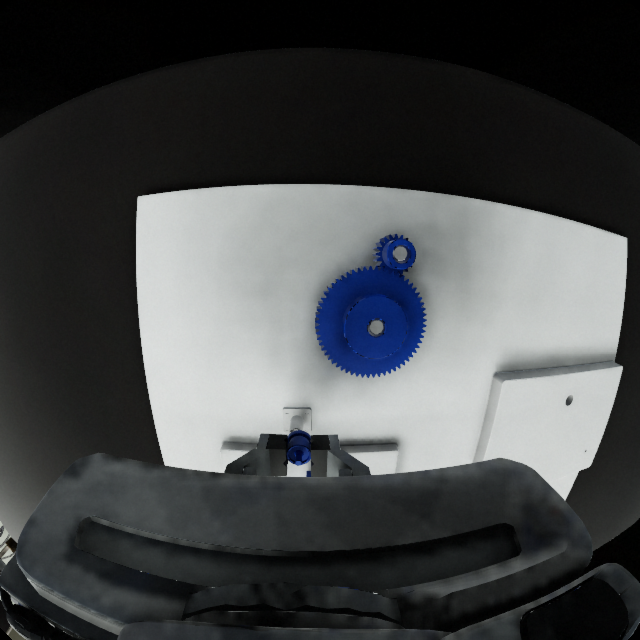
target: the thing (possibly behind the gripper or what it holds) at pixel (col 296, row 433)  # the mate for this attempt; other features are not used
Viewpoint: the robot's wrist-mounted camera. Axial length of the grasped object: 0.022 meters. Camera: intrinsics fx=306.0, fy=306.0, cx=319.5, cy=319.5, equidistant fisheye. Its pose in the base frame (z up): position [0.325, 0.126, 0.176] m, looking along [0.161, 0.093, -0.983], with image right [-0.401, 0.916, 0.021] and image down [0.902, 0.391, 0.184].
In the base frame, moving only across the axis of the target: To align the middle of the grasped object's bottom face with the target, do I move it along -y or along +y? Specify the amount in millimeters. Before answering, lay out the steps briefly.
Move right ≈ -2.3 mm, along [-0.31, 0.95, 0.00]
Move farther from the camera ≈ -1.5 mm, along [0.95, 0.31, 0.00]
y: -2.3 × 0.95 + -1.5 × 0.31 = -2.6 mm
Final answer: -y, 2.6 mm
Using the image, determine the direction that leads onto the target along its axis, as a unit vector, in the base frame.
[0.00, 0.00, -1.00]
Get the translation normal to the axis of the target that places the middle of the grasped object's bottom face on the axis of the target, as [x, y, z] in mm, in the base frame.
[-0.7, -2.7, 0.0]
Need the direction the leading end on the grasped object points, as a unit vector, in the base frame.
[0.03, 0.00, -1.00]
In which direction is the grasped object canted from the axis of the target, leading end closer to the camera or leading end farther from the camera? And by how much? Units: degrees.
farther, 2°
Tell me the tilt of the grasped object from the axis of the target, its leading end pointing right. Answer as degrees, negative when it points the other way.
-1
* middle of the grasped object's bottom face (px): (299, 440)
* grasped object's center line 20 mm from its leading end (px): (298, 460)
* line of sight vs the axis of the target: 32°
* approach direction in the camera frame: [-0.02, -0.18, 0.98]
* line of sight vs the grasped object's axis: 32°
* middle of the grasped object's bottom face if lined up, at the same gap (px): (295, 438)
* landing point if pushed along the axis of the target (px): (299, 436)
